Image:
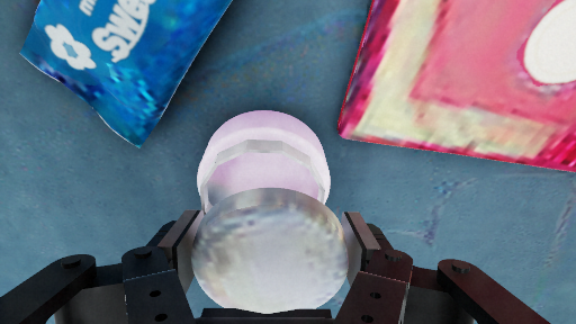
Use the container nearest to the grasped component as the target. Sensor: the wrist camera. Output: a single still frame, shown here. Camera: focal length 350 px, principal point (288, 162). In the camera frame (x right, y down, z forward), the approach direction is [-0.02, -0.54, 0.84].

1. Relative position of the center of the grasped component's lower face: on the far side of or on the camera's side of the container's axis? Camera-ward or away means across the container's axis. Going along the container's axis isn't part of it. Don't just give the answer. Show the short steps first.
Leading end at (271, 249), container at (262, 202)
Gap along the axis ≈ 18.6 mm
Pushed straight on, it lands at (271, 217)
Its miss has a component of 15.3 px away from the camera
Scale that way ≈ 1.75 px/mm
Offset = 15.3 / 1.75 = 8.7 mm
Final answer: Far side

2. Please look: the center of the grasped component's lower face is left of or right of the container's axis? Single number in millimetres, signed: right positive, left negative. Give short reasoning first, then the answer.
Leading end at (271, 249), container at (262, 202)
Gap along the axis ≈ 18.6 mm
Pushed straight on, it lands at (271, 217)
Its miss has a component of 10.2 px right
Scale that way ≈ 2.29 px/mm
Offset = 10.2 / 2.29 = 4.5 mm
Final answer: 4.5

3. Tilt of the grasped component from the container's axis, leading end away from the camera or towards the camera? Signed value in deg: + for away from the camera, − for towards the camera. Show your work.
If it were straight, the grasped component would be seen about 47° from end-on
It's seen about 44° from end-on
Its rear end leans 47 - 44 = 3° towards the camera, so its leading end points away from the camera
Final answer: 3
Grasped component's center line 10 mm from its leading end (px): (270, 268)
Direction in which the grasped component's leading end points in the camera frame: [-0.02, -0.50, 0.87]
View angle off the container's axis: 39°
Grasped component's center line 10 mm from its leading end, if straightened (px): (270, 269)
